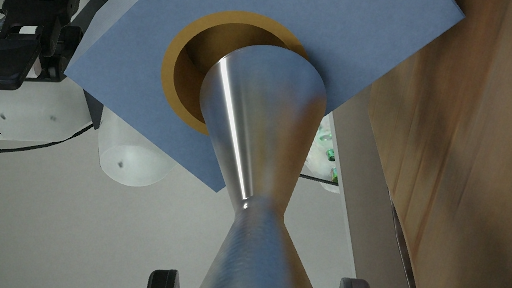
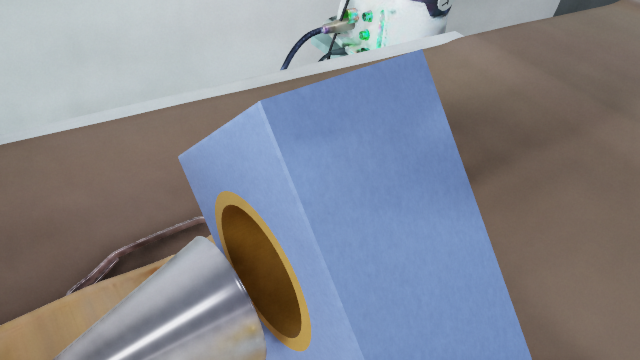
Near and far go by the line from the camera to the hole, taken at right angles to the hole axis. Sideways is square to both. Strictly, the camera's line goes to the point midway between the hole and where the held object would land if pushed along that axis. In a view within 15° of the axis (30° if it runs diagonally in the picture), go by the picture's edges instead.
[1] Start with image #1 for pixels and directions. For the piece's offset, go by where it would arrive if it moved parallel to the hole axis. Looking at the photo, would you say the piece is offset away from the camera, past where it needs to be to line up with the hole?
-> Yes

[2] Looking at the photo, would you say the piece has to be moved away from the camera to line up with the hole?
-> No

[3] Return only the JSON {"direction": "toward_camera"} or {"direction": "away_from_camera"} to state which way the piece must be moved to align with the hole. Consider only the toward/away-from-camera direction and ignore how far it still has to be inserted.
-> {"direction": "toward_camera"}

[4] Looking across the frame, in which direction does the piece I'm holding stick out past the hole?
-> To the right.
